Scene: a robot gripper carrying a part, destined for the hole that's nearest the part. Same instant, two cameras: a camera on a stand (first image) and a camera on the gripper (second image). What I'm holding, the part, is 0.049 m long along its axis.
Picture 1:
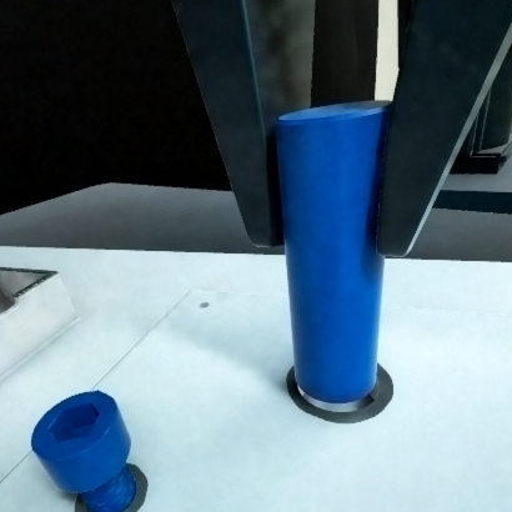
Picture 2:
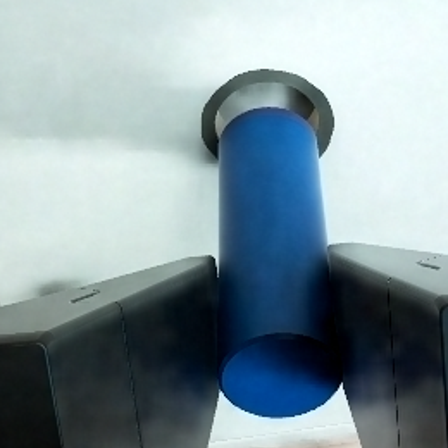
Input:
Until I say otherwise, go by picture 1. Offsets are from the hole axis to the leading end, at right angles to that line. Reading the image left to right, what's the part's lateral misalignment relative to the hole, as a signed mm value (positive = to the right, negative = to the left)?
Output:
-1 mm

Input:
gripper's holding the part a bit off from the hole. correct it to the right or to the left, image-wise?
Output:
to the right

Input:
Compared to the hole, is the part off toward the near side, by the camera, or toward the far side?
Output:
Toward the near side, 2 mm.
